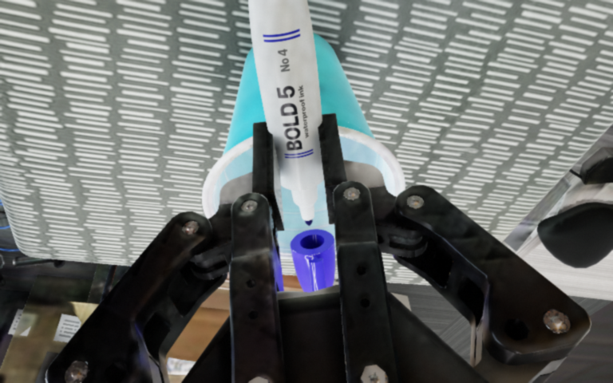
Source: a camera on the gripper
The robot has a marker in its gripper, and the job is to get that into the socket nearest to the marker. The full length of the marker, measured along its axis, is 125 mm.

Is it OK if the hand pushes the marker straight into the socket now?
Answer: Not yet. Tilt the marker's back end 7 degrees away from the viewer, pivoting on its leading end. Shift the marker 0.25 cm toward the viewer. Then push it straight in.

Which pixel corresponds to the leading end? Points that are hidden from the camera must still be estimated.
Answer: (309,225)

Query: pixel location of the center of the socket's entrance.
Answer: (312,241)

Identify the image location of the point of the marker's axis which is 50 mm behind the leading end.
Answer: (299,158)

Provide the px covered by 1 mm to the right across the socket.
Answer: 2.0

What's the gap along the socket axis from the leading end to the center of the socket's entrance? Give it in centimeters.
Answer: 1.02 cm

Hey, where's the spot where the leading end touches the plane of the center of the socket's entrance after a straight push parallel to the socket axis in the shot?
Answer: (311,238)

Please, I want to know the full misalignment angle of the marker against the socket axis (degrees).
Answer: 7 degrees
